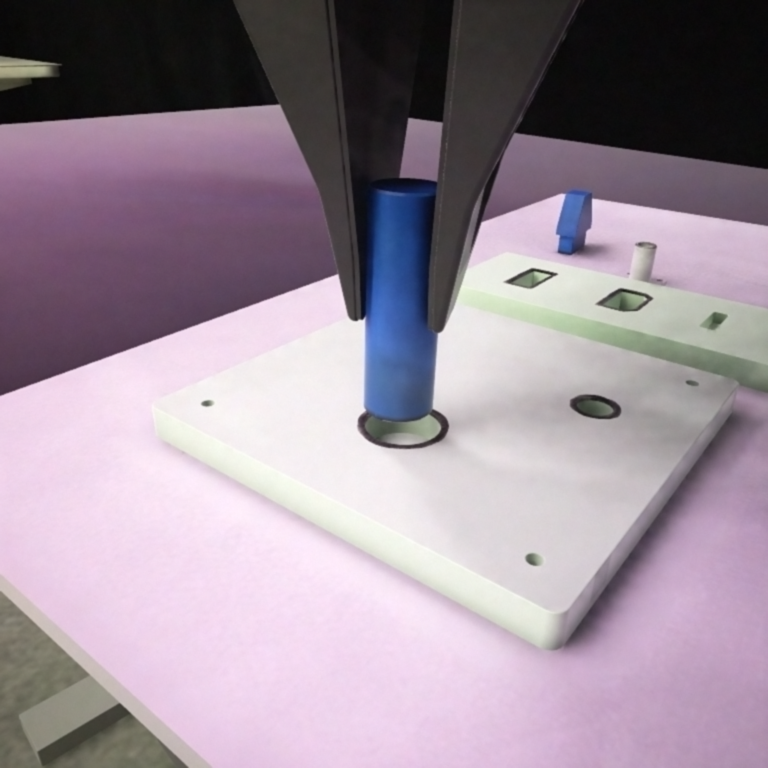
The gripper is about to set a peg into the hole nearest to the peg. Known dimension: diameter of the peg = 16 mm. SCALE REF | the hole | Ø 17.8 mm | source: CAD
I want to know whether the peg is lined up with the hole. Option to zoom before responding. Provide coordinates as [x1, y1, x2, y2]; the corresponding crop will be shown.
[210, 170, 590, 550]
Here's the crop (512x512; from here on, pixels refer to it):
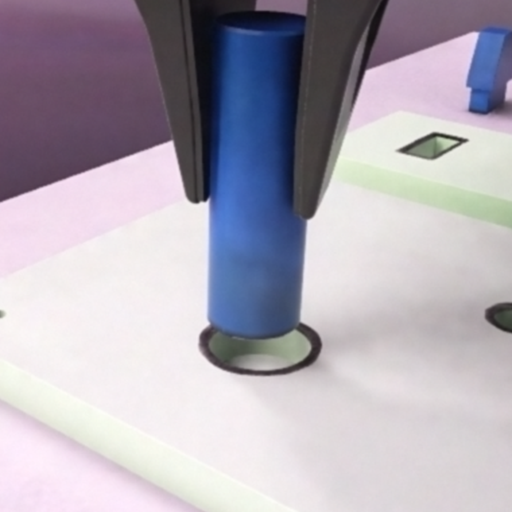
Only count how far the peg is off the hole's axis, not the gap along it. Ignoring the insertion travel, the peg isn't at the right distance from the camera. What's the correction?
Move it farther from the camera.
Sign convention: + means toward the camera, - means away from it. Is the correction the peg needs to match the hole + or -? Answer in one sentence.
The correction is -.
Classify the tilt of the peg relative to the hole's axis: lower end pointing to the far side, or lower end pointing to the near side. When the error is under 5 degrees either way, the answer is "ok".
ok
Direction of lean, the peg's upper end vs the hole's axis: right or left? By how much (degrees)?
Right, 1 degree
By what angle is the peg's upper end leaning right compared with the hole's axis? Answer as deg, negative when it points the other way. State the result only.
1
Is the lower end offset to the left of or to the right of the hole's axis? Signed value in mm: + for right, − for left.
-1
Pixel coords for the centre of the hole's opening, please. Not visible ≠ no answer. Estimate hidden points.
[259, 343]
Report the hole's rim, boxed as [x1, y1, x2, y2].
[208, 318, 311, 370]
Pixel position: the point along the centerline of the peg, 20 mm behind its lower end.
[258, 210]
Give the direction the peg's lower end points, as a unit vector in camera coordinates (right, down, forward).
[-0.03, 0.89, 0.45]
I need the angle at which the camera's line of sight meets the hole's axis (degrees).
60 degrees
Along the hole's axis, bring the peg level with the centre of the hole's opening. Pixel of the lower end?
[252, 350]
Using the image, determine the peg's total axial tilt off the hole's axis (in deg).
1 degree
